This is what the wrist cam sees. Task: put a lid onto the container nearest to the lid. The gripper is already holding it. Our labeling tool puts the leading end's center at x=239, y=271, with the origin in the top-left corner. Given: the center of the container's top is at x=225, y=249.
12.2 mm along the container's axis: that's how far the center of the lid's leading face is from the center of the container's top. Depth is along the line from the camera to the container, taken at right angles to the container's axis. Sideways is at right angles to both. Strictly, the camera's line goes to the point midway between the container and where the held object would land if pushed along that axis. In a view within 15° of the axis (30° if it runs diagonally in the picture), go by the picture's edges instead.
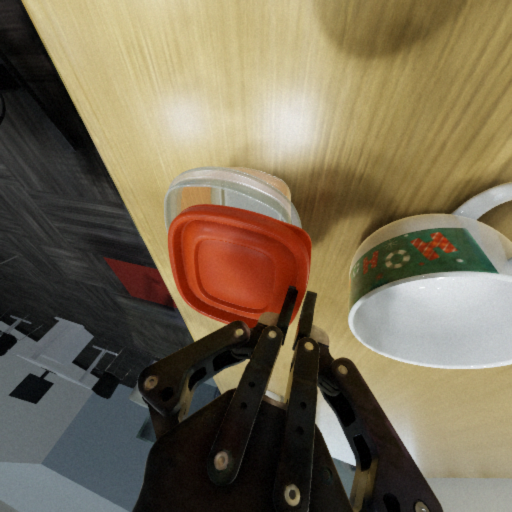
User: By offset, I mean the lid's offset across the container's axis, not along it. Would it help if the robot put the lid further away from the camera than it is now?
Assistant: No
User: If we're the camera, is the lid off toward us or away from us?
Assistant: away from us
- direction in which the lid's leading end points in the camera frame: [0.30, -0.54, 0.79]
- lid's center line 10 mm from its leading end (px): x=234, y=279
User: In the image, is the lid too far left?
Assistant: No
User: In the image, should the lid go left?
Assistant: Yes
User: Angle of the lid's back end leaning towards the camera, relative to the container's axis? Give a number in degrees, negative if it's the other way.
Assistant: 8
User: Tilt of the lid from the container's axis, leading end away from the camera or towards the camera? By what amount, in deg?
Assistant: 8 degrees away
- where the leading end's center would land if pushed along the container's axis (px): x=243, y=261
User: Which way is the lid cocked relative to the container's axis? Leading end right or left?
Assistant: right
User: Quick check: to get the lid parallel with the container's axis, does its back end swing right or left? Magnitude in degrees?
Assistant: 4 degrees right
